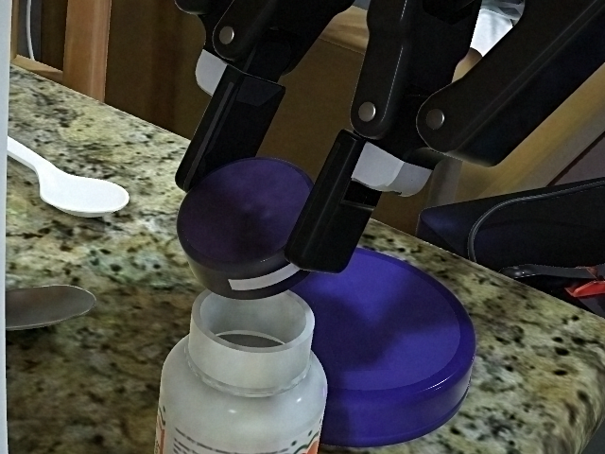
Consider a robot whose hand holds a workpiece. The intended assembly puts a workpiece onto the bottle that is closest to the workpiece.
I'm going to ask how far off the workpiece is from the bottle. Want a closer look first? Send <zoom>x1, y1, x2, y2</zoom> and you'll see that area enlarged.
<zoom>70, 100, 350, 380</zoom>
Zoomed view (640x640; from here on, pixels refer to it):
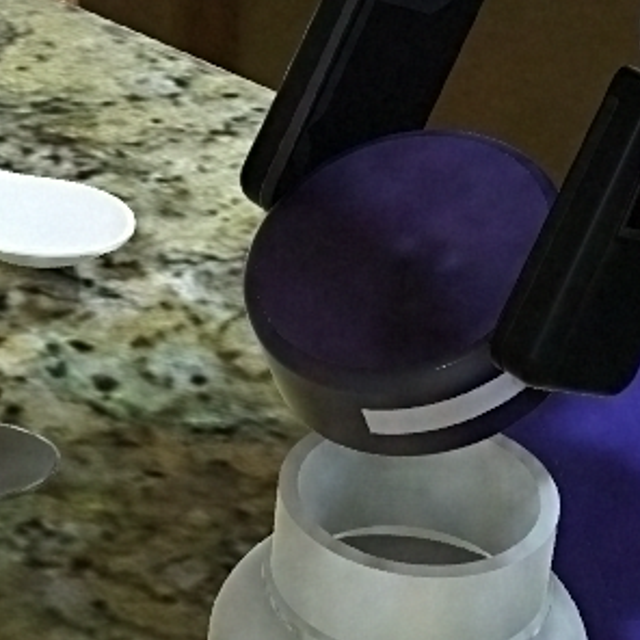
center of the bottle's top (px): (419, 490)
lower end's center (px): (430, 325)
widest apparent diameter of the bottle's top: 282 px
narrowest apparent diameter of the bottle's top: 164 px
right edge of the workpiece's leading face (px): (591, 316)
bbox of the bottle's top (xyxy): [278, 410, 559, 577]
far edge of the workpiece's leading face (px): (429, 204)
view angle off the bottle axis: 55 degrees
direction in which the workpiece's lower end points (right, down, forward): [0.19, 0.63, 0.75]
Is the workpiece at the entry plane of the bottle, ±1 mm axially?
no
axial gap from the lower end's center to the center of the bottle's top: 26 mm
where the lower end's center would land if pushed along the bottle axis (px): (408, 495)
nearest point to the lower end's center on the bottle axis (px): (442, 321)
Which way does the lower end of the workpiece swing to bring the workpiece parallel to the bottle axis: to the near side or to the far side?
near side
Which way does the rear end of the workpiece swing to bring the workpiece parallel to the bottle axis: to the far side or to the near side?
far side
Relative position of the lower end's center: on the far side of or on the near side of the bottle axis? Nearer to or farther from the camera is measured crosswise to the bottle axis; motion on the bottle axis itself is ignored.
near side
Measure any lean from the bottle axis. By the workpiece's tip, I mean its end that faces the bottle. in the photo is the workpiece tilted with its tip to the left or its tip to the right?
right
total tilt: 26 degrees
